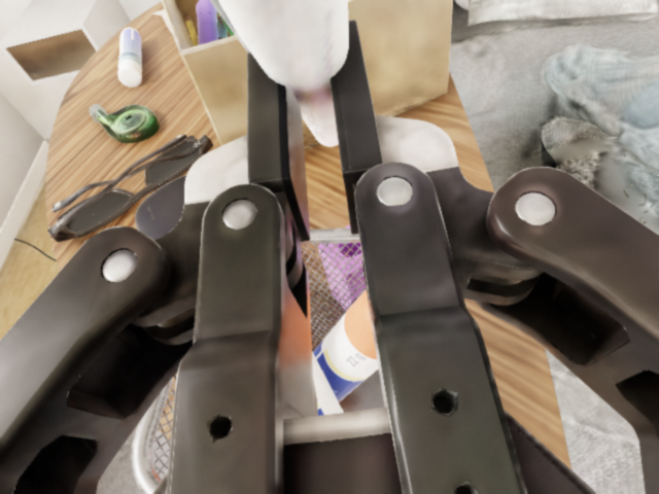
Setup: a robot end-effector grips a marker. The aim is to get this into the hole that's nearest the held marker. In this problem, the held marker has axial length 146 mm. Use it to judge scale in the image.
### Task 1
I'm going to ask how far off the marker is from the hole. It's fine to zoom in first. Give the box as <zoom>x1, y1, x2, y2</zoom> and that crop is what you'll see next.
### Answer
<zoom>210, 0, 510, 300</zoom>
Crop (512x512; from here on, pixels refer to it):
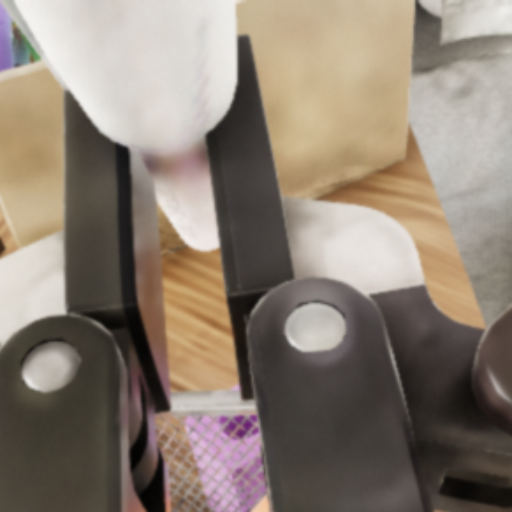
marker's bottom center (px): [205, 222]
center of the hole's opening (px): [242, 419]
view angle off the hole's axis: 37 degrees
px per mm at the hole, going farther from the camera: 2.5
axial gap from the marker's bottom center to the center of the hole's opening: 75.7 mm
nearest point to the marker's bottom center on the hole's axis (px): [203, 227]

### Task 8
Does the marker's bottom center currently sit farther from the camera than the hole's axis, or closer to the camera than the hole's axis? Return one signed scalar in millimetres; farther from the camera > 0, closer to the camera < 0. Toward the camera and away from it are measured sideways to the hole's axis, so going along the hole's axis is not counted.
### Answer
1.9

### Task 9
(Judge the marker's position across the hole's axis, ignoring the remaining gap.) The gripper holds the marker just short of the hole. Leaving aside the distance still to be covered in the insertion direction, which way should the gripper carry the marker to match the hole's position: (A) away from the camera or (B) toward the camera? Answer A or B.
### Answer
B

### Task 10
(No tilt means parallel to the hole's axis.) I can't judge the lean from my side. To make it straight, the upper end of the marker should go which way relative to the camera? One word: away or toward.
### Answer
away
